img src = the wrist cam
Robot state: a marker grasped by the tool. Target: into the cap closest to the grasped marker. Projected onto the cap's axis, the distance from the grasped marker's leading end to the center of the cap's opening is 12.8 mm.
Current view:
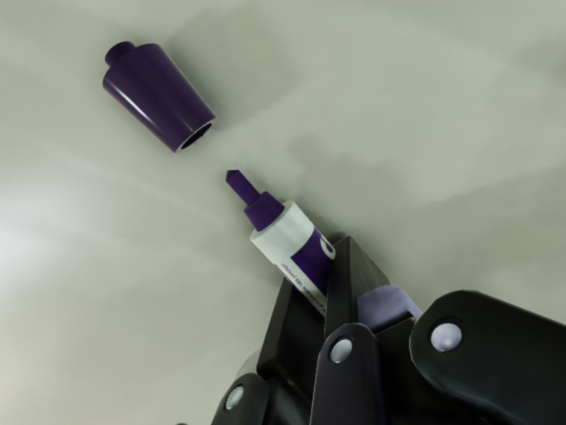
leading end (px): [227, 170]
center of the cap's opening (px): [196, 136]
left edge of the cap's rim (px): [181, 149]
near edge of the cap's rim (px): [194, 133]
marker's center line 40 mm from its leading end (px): [315, 268]
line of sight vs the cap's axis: 81 deg
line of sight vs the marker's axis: 89 deg
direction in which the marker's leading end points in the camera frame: [-0.64, -0.75, -0.16]
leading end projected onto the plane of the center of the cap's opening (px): [195, 136]
